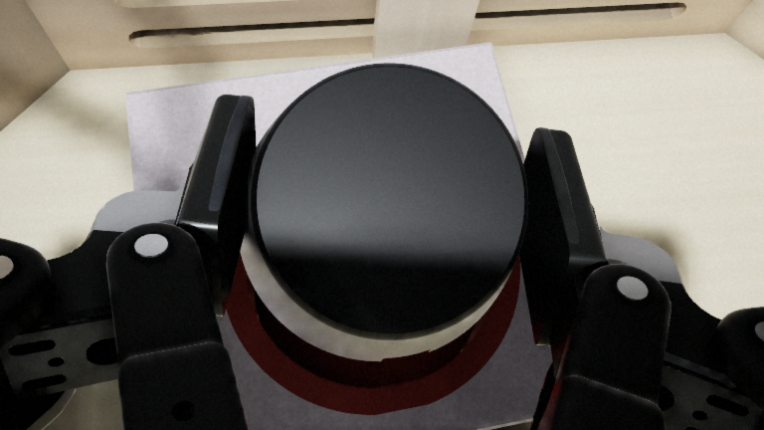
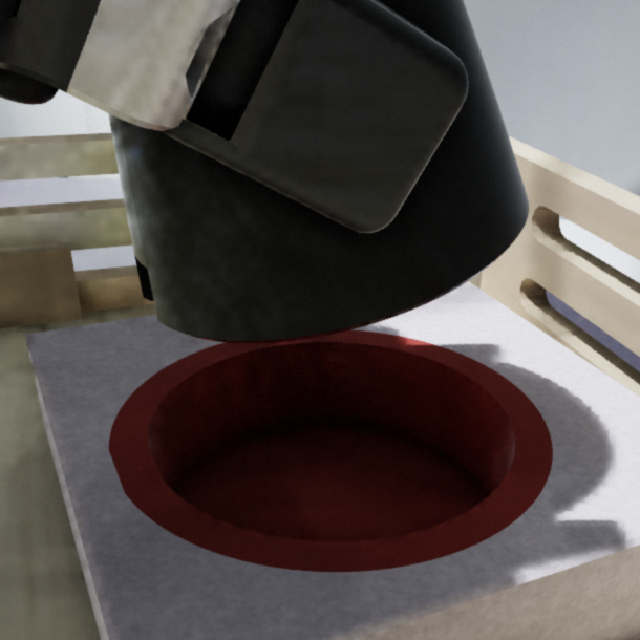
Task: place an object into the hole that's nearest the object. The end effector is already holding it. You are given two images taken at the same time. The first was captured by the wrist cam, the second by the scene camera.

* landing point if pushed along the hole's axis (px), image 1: x=372, y=262
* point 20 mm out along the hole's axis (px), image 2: x=334, y=323
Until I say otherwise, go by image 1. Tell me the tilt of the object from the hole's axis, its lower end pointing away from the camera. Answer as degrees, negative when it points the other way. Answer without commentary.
15
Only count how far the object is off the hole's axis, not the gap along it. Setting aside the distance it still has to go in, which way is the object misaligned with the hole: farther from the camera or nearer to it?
Nearer
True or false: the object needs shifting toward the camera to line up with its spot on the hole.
False
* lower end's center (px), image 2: x=331, y=241
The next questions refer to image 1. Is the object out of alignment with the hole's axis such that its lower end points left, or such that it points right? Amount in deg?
2 degrees left
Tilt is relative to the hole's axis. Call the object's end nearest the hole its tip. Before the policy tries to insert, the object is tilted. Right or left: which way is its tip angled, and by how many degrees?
Left, 2 degrees
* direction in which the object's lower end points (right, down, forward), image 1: [-0.06, 0.09, 0.99]
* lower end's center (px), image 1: x=379, y=218
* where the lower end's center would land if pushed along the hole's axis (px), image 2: x=328, y=423
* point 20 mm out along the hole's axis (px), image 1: x=375, y=235
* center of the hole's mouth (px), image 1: x=371, y=260
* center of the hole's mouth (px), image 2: x=332, y=423
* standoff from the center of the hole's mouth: 34.4 mm
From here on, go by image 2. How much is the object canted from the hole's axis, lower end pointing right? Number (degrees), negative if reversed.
15
